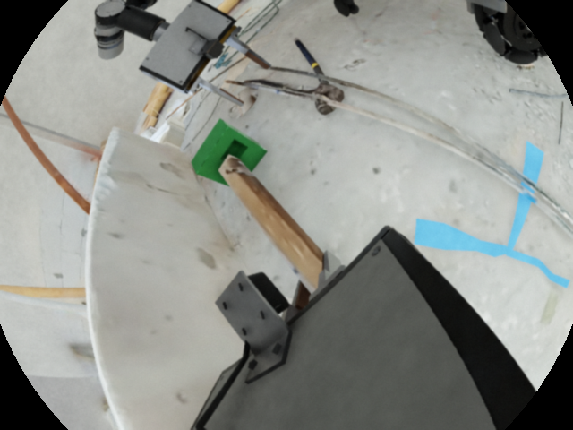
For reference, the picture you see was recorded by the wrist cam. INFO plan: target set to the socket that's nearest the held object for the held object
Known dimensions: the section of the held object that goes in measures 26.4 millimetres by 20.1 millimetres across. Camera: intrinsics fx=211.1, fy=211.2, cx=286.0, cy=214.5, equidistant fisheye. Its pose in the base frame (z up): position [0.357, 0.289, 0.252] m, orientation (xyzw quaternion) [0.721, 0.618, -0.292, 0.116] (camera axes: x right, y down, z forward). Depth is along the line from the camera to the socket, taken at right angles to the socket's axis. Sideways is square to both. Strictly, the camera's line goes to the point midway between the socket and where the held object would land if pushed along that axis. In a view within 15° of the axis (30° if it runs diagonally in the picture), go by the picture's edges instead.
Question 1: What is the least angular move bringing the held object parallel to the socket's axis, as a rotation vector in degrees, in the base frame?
[2, -3, 1]

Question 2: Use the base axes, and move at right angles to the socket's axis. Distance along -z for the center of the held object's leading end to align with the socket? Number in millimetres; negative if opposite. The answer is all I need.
-1.4

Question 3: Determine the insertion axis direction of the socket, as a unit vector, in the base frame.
[-0.81, -0.59, 0.00]

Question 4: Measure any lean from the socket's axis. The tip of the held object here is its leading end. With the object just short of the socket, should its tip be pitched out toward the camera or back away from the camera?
Back away from the camera

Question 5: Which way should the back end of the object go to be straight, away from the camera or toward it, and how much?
Toward the camera, 3.4 degrees.

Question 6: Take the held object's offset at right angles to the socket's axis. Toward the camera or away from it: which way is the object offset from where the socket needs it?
Away
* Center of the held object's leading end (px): (228, 164)
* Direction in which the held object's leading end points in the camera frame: [-0.56, -0.67, 0.49]
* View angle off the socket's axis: 35.6 degrees
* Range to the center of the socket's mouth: 28.7 cm
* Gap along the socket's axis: 3.2 mm
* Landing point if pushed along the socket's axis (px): (227, 163)
